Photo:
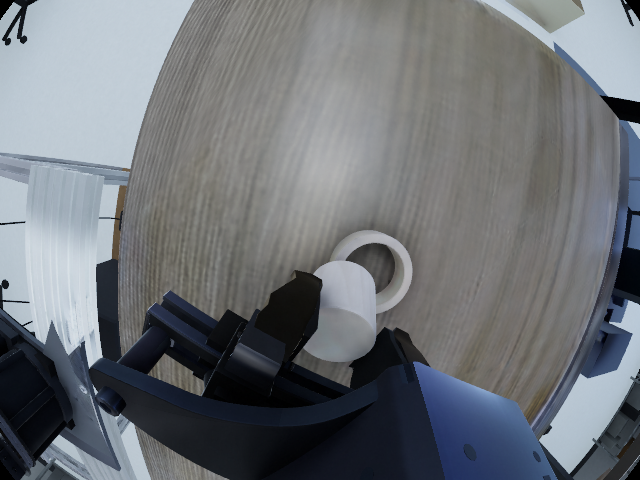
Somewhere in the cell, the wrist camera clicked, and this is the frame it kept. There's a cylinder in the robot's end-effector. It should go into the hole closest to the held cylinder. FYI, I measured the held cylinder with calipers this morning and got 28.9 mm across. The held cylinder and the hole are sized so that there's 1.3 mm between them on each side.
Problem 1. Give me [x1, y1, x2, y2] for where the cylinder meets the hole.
[260, 180, 500, 420]
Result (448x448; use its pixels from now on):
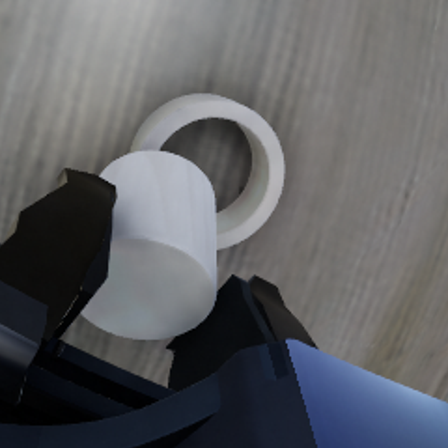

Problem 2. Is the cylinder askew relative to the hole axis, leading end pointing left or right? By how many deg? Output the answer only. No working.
12° right

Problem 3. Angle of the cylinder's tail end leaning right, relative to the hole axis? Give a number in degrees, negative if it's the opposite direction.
-12

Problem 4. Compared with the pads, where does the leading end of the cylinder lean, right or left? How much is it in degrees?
0°

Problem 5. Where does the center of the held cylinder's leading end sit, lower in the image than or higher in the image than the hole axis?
Lower

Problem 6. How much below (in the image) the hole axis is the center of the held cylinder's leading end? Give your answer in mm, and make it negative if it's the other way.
+2.8

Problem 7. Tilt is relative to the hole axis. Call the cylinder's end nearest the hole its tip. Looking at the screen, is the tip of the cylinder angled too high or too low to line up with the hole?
Too high
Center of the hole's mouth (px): (212, 179)
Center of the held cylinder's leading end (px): (153, 202)
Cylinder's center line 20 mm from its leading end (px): (145, 259)
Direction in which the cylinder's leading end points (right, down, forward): [0.16, -0.43, 0.89]
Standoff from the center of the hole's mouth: 9.0 mm
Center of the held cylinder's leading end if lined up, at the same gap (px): (221, 189)
